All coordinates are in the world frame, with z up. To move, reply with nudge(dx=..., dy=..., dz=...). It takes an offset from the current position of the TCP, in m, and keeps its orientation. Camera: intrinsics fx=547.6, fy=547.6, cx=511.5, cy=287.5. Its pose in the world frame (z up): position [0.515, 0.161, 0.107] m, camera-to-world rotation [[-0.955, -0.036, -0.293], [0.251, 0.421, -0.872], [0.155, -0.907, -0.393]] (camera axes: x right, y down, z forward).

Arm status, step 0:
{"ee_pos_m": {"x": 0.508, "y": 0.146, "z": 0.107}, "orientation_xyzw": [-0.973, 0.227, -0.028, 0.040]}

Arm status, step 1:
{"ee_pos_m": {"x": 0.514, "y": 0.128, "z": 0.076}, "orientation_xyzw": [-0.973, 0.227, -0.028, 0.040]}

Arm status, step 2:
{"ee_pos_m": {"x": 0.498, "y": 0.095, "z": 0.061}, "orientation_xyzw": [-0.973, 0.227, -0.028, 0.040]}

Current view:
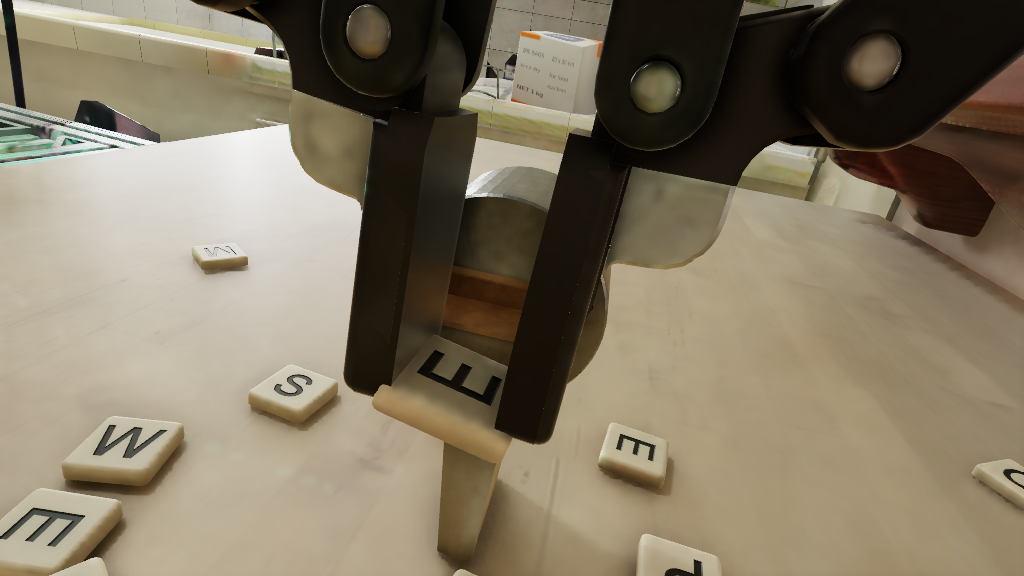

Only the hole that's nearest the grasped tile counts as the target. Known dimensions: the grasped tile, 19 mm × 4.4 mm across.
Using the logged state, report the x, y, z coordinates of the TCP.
{"x": 0.498, "y": 0.095, "z": 0.061}

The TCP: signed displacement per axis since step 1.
{"x": -0.016, "y": -0.033, "z": -0.015}
